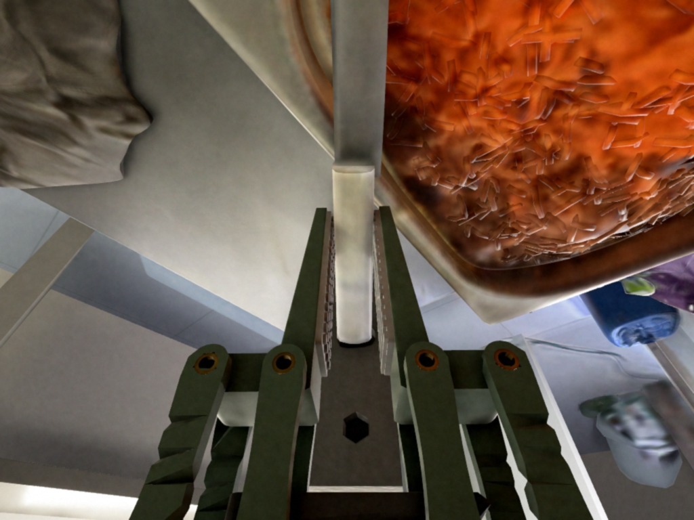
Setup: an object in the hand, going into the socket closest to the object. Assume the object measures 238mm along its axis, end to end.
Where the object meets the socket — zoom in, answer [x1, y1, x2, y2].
[280, 230, 440, 390]
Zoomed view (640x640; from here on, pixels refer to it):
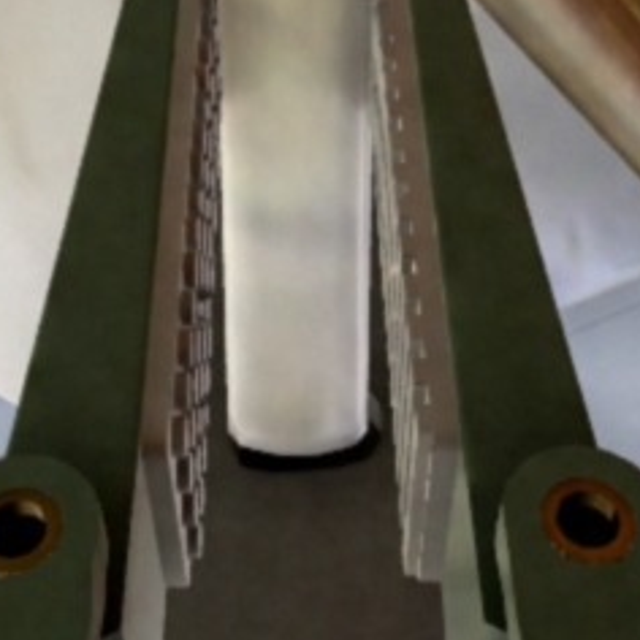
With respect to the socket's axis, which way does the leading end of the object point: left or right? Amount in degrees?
7 deg left
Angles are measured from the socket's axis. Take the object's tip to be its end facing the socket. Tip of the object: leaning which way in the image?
Left
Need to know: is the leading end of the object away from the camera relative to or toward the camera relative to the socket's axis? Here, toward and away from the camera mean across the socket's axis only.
toward
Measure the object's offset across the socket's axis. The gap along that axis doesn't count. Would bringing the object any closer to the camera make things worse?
Yes
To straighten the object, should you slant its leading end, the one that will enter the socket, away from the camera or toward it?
away
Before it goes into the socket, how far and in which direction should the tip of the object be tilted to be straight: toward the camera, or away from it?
2° away from the camera
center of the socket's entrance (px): [304, 426]
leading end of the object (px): [297, 436]
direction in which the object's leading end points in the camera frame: [0.02, 0.74, 0.67]
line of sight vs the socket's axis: 31 deg
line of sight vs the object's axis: 34 deg
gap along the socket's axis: 10.7 mm
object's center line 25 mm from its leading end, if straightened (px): [276, 349]
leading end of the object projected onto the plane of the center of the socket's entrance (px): [305, 469]
